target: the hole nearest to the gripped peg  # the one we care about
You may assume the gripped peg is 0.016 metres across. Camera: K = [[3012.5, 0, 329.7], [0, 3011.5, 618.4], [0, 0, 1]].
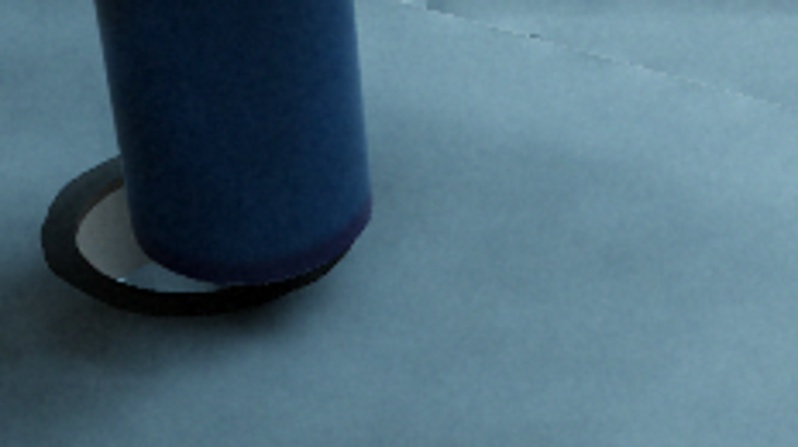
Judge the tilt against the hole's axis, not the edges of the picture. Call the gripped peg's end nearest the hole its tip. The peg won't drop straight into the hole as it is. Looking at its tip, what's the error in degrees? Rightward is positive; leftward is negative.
+2.5°

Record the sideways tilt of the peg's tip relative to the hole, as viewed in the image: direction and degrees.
Right, 2.5°

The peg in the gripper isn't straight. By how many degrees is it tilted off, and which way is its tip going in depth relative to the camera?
3.4°, tip away from the camera

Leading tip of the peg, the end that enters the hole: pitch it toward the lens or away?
Toward the lens

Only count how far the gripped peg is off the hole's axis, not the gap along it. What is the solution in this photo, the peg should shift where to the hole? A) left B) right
A

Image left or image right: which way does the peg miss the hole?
Image right

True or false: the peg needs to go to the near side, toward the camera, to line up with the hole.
False
